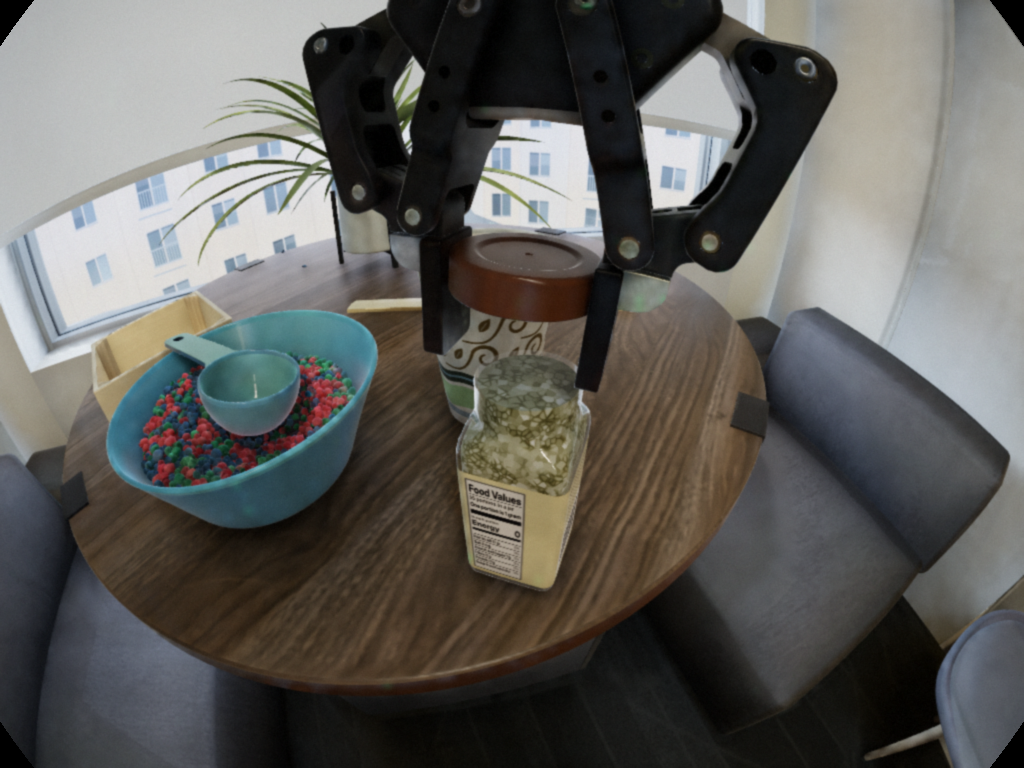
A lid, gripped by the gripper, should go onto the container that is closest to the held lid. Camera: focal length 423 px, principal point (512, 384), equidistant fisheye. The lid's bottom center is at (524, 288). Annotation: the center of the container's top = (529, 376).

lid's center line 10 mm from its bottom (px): (528, 257)
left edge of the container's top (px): (473, 375)
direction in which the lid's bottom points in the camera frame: [-0.09, 0.81, 0.58]
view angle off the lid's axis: 68°
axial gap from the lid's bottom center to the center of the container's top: 31.1 mm
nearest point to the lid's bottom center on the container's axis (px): (532, 289)
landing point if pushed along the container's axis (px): (523, 376)
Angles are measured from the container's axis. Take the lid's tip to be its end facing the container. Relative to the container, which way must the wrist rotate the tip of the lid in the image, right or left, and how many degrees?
Right, 5 degrees
